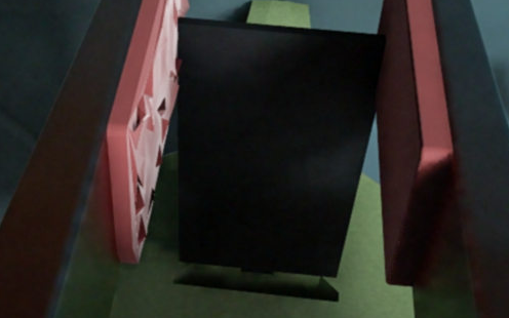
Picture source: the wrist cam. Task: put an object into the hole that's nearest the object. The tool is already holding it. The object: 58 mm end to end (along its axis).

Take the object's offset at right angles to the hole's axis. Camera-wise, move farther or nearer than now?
Nearer
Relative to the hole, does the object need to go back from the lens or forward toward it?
Forward toward the lens, 2 mm.
